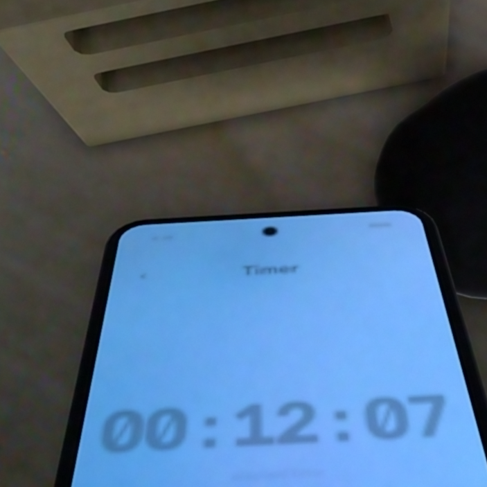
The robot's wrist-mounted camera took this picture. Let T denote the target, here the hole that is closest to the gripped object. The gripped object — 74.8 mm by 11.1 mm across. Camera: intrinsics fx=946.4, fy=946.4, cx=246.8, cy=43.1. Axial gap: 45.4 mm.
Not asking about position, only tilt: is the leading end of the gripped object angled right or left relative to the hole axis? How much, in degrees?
Right, 4°
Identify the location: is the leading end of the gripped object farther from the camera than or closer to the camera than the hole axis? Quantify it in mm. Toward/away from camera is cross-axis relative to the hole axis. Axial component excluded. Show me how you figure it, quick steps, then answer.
Leading end at (270,227), hole at (244,55)
Gap along the axis ≈ 45.4 mm
Pushed straight in, it lands at (242,56)
Its miss has a component of 0.9 px farther from the camera
Scale that way ≈ 1.79 px/mm
Offset = 0.9 / 1.79 = 0.5 mm
Final answer: Farther, 0.5 mm
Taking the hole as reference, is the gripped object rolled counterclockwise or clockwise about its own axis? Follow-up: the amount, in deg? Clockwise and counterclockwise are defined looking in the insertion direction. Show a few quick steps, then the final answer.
Across its leading end, its midline runs from (129,235) to (413,218)
Matched to the hole, that would run from (132,250) to (412,203)
So it's rolled about 8° clockwise
Final answer: Clockwise, 8°
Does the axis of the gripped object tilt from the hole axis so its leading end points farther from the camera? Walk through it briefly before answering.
If it were straight, the gripped object would be seen about 73° from end-on
It's seen about 37° from end-on
Its back end leans 73 - 37 = 36° closer to the camera, so its leading end points farther from the camera
Final answer: Yes
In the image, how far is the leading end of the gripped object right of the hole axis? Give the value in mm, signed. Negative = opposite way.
-0.3
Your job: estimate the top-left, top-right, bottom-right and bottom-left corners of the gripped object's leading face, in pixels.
(126,217), (413,200), (413,236), (131,252)
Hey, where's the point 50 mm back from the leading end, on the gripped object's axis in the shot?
(276,392)
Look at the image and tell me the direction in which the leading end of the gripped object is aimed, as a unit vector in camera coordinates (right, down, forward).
[0.00, -0.44, 0.90]
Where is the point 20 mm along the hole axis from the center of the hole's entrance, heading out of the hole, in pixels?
(255,126)
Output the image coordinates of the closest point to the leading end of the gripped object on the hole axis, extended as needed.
(271,226)
